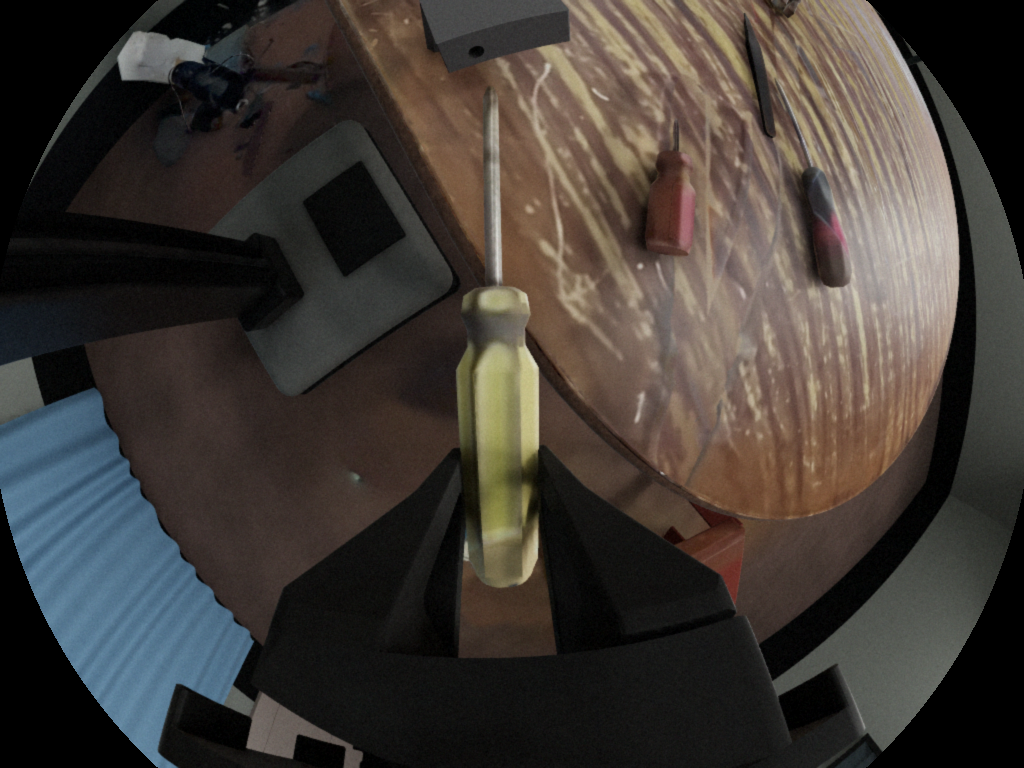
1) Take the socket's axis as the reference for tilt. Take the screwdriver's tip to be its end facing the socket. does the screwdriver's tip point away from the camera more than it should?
no

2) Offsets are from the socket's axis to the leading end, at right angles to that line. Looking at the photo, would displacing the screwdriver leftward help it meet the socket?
No

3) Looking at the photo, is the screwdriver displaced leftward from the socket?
Yes

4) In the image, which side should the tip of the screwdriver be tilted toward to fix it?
Left

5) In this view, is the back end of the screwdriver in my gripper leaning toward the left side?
Yes

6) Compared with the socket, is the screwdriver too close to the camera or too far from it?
Too far
